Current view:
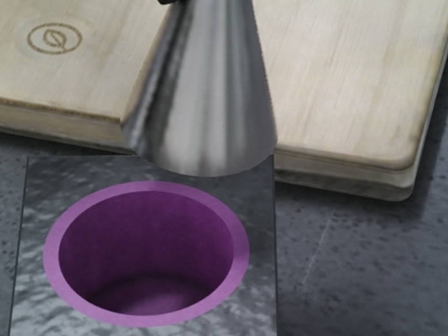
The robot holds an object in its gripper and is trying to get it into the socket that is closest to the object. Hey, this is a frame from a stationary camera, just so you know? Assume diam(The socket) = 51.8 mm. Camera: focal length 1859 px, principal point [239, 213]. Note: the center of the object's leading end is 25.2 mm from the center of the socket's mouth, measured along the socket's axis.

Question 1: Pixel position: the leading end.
[199, 126]
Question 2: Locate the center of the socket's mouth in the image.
[146, 251]
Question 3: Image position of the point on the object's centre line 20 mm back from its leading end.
[205, 72]
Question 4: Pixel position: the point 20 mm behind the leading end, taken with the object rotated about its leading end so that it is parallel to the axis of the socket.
[198, 74]
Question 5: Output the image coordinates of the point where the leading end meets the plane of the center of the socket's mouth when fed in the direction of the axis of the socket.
[201, 189]
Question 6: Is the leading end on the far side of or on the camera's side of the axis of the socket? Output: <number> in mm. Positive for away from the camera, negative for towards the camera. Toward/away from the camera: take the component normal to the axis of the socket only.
26
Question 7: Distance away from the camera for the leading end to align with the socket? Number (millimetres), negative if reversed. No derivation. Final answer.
-26
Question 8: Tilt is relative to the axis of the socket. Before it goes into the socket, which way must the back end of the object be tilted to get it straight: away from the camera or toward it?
The back end must be tilted 3° toward the camera.
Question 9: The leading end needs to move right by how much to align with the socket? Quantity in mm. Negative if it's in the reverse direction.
-17
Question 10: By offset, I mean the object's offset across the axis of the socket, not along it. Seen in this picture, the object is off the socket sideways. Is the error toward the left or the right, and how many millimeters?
Toward the right, 17 mm
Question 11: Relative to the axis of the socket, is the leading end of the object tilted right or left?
Left
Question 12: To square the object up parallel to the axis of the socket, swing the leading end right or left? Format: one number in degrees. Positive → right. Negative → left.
6
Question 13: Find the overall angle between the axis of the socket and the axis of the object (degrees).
7
